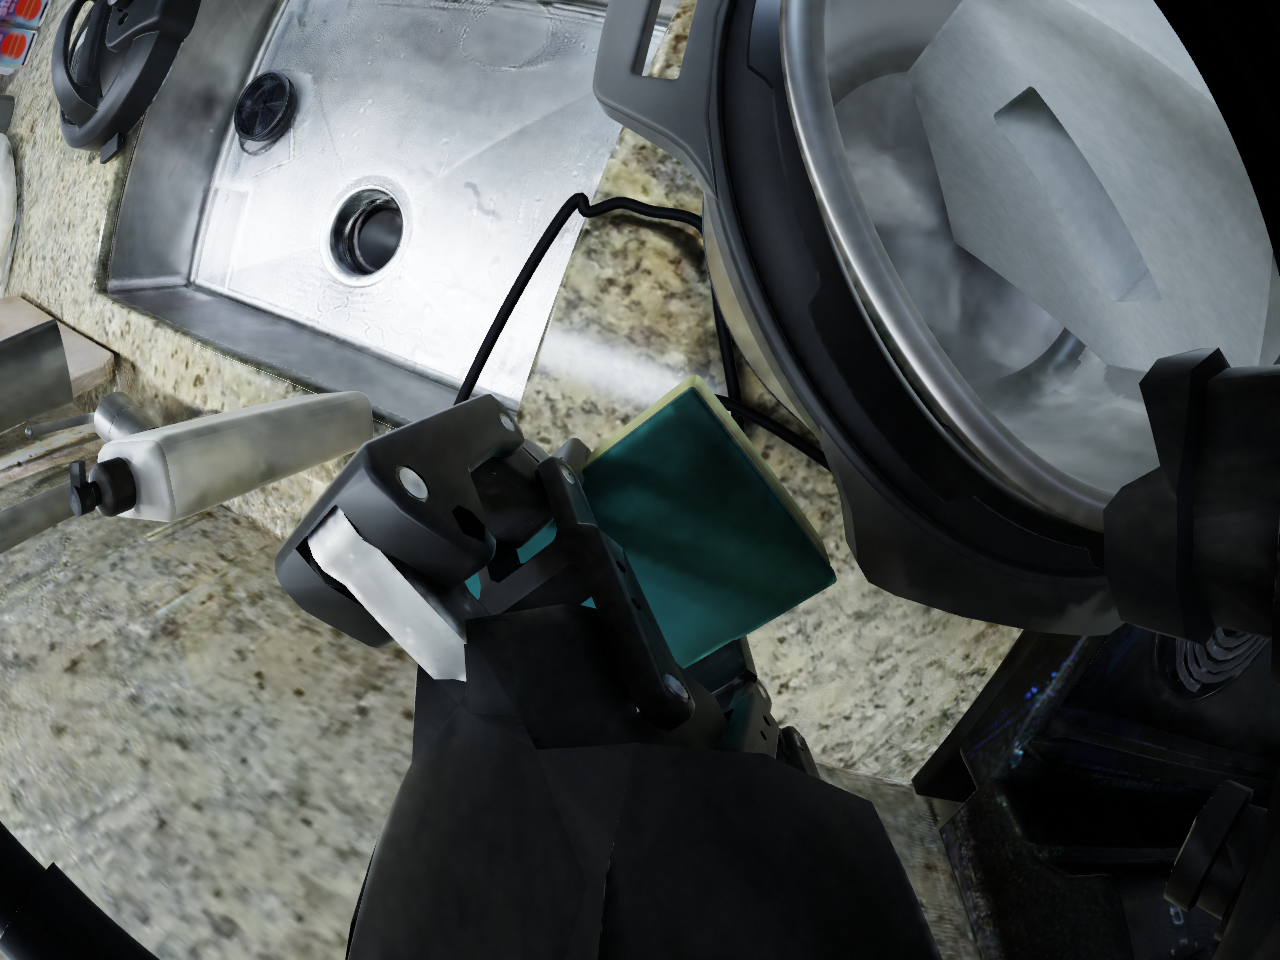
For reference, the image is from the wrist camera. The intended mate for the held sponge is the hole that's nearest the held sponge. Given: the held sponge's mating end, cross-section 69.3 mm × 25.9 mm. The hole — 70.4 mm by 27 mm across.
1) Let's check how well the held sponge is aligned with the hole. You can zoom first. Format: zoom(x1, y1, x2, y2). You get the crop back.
zoom(540, 0, 1280, 740)
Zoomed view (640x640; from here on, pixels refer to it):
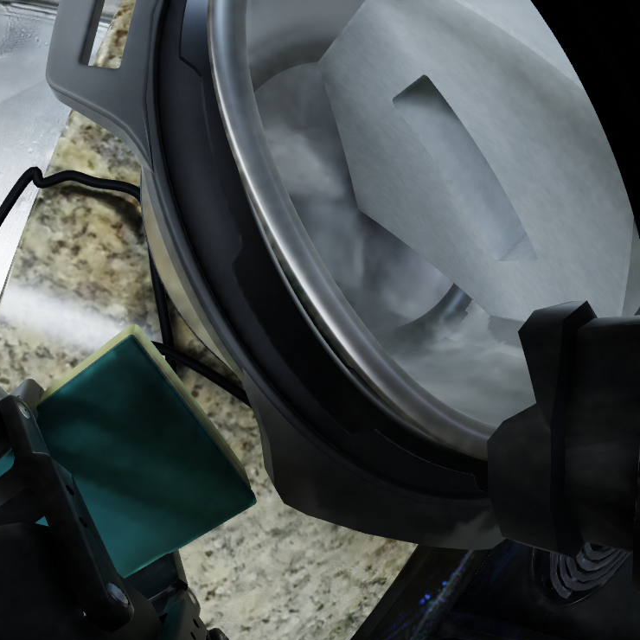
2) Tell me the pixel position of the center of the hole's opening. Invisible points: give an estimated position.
(468, 174)
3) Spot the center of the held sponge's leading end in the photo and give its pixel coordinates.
(199, 409)
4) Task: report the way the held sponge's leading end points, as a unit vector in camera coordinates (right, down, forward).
[0.76, -0.56, -0.34]
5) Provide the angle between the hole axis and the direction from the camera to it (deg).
52°
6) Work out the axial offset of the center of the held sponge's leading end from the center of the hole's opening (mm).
126 mm
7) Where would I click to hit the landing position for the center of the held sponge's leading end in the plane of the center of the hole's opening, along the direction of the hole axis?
(462, 186)
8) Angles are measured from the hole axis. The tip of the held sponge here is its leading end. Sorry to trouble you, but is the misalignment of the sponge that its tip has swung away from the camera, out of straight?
No
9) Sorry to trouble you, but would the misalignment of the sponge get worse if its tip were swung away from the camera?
No
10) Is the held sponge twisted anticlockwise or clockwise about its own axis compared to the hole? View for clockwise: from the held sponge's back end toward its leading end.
Clockwise
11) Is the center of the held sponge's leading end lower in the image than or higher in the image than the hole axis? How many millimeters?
Lower, 2 mm
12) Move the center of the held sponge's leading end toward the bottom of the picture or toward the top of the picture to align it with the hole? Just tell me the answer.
Up
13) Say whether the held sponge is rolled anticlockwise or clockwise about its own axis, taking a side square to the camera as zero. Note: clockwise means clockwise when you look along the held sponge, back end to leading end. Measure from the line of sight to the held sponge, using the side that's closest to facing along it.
Clockwise
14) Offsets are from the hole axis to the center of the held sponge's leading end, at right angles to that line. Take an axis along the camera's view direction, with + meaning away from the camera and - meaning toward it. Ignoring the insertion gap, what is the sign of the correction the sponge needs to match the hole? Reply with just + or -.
-
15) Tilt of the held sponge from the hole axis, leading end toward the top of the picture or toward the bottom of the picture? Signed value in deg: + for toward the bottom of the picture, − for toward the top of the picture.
4
